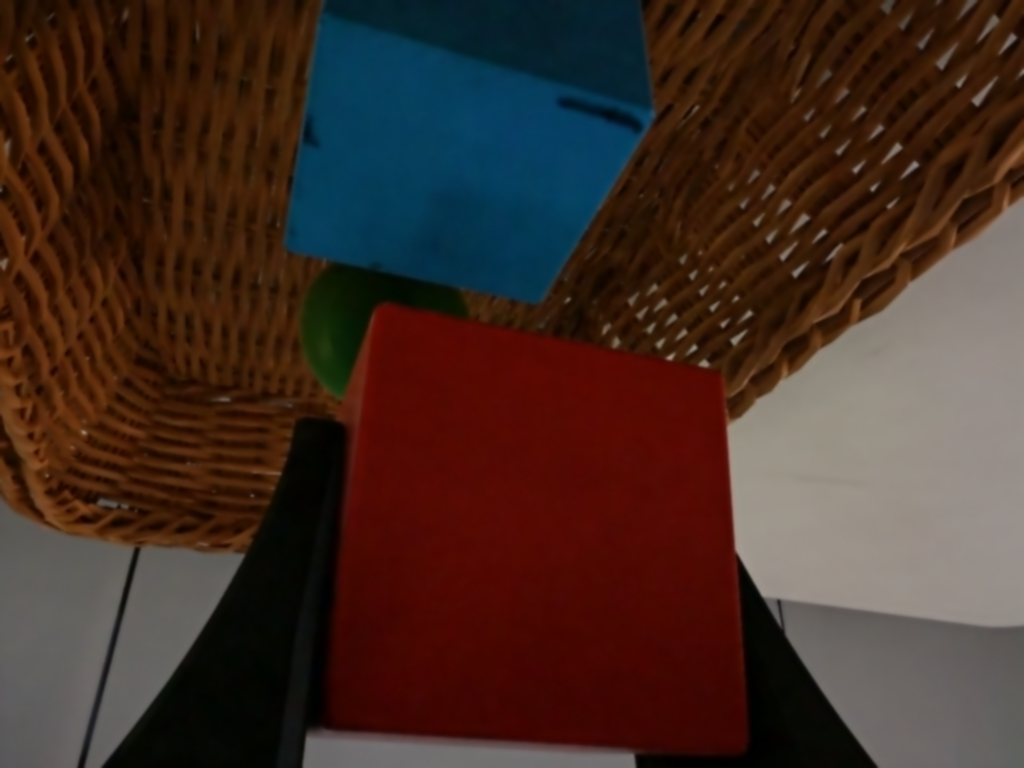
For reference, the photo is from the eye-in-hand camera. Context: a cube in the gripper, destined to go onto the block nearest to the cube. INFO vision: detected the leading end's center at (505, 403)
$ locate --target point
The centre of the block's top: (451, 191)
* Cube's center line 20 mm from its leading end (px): (498, 528)
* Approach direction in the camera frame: [0.00, -0.85, 0.53]
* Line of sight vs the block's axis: 45°
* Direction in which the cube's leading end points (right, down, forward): [0.05, -0.90, 0.42]
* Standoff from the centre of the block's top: 33 mm
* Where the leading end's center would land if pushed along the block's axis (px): (506, 245)
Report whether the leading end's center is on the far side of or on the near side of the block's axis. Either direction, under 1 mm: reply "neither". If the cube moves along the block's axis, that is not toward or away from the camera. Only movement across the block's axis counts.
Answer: Far side
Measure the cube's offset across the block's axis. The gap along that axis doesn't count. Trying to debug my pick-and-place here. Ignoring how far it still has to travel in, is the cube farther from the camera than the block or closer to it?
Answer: Farther
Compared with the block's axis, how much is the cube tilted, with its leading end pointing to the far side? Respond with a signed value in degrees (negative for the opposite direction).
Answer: -7
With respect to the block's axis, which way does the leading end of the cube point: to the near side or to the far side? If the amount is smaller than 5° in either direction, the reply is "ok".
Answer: Near side
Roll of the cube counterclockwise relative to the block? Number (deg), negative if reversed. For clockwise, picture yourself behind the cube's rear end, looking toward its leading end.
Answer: 1
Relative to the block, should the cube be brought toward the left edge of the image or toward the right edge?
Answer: It should be brought toward the left edge.
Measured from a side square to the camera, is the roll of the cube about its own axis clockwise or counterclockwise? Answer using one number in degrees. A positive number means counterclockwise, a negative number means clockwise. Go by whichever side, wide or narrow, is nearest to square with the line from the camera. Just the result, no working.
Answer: -16
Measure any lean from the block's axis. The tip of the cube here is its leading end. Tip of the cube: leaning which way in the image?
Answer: Right
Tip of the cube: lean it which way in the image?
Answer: Left
